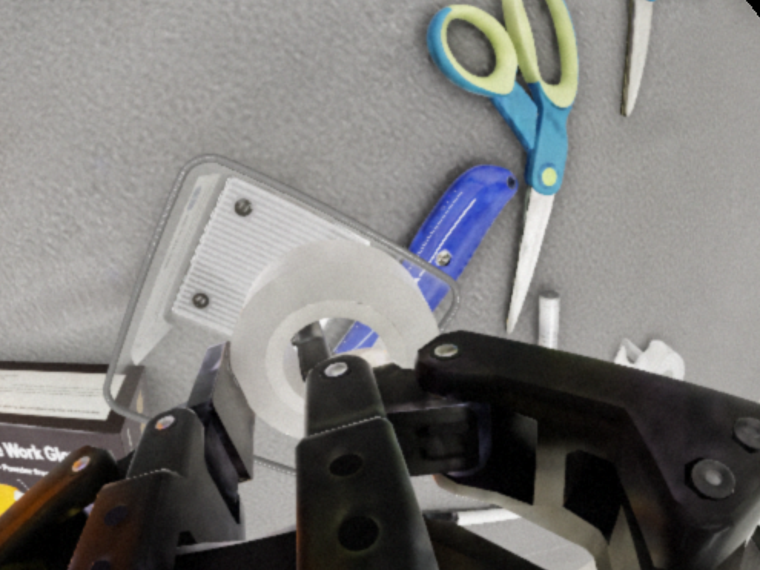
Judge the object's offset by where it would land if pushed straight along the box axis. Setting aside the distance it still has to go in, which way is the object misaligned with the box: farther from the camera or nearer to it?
Nearer

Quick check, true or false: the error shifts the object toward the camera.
True

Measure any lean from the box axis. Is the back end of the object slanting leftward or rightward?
It slants leftward.

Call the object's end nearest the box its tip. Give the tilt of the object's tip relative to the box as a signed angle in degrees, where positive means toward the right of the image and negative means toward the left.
+7.3°

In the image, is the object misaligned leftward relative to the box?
No
